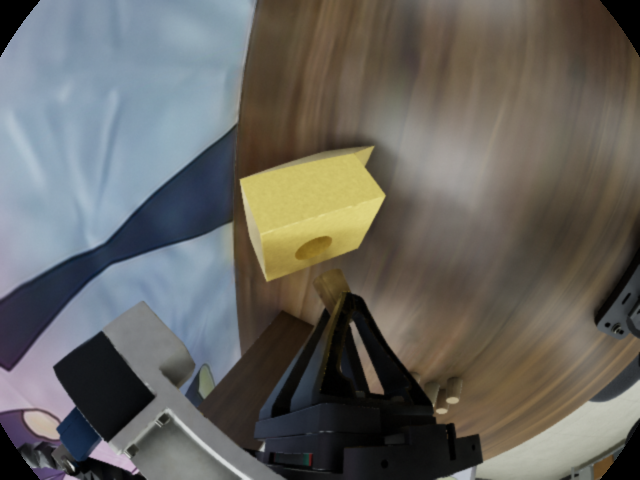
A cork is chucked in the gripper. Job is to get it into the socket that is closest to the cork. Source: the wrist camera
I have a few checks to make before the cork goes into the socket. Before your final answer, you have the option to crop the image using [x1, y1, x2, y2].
[250, 220, 360, 330]
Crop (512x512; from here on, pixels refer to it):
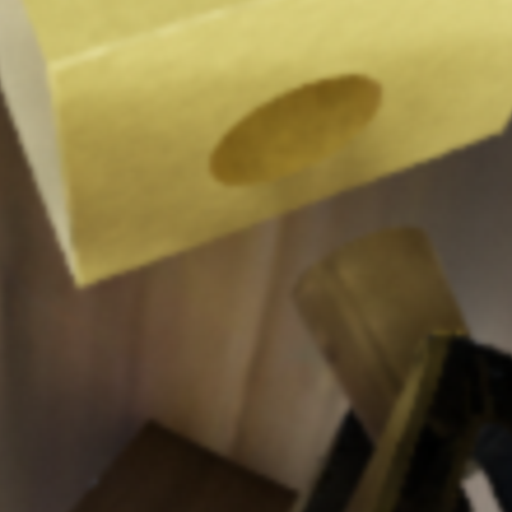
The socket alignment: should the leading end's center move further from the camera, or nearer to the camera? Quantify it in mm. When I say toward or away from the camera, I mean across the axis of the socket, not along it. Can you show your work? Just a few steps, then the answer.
Leading end at (358, 268), socket at (297, 132)
Gap along the axis ≈ 13.5 mm
Pushed straight in, it lands at (315, 184)
Its miss has a component of 54.7 px further from the camera
Scale that way ≈ 2.85 px/mm
Offset = 54.7 / 2.85 = 19.2 mm
Final answer: 19.2 mm nearer
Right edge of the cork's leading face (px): (427, 233)
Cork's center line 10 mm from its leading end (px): (391, 331)
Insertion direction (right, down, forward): [-0.42, -0.81, 0.41]
